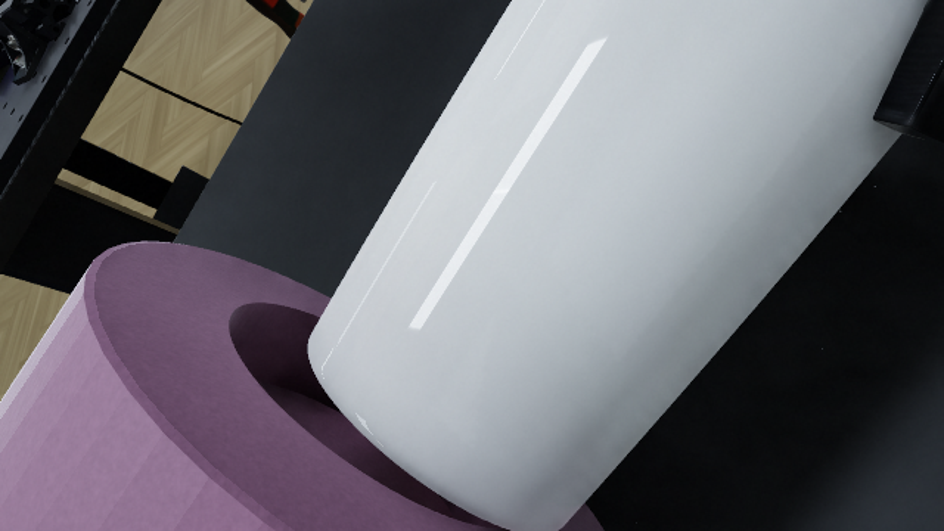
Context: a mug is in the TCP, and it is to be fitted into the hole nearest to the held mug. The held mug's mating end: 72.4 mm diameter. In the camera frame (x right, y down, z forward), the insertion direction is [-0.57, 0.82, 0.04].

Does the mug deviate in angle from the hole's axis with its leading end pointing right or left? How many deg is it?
Left, 1 degree
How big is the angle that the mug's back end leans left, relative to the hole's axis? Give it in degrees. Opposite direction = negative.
-1
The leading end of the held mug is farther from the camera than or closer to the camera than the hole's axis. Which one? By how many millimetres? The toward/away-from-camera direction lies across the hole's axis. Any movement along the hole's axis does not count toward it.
Farther, 1.0 mm
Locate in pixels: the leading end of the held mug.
[435, 424]
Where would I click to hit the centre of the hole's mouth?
[389, 401]
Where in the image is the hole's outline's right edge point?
[532, 503]
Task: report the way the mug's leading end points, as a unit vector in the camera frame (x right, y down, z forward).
[-0.58, 0.81, 0.04]
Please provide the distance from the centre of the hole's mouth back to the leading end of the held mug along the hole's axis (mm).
1.6 mm
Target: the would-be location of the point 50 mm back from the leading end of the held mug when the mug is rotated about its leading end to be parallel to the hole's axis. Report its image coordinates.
[562, 241]
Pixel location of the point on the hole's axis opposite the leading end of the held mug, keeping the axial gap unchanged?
[393, 395]
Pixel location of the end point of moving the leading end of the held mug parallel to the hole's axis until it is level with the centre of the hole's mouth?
[431, 430]
